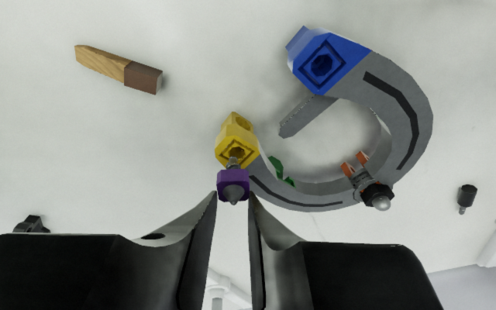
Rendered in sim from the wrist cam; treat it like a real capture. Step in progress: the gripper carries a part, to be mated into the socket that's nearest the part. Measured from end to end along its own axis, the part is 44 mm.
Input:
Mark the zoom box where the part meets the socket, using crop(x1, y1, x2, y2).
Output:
crop(180, 100, 280, 200)
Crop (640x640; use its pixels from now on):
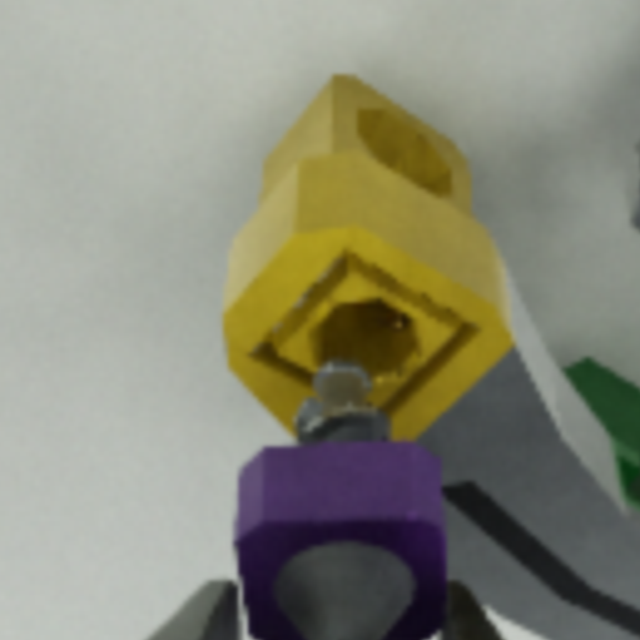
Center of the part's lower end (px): [342, 370]
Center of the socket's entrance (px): [366, 343]
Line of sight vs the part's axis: 41°
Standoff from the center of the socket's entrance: 1 mm
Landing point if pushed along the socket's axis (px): [343, 362]

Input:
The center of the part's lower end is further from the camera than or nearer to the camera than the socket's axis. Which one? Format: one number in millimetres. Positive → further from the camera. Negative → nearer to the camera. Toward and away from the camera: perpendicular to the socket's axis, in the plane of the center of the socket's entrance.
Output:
3

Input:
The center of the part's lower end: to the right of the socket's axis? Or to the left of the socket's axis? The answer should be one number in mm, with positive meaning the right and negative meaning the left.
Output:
-3

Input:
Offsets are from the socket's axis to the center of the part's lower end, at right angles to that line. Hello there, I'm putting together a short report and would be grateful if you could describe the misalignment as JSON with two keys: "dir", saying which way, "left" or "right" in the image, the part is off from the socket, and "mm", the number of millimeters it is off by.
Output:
{"dir": "left", "mm": 3}
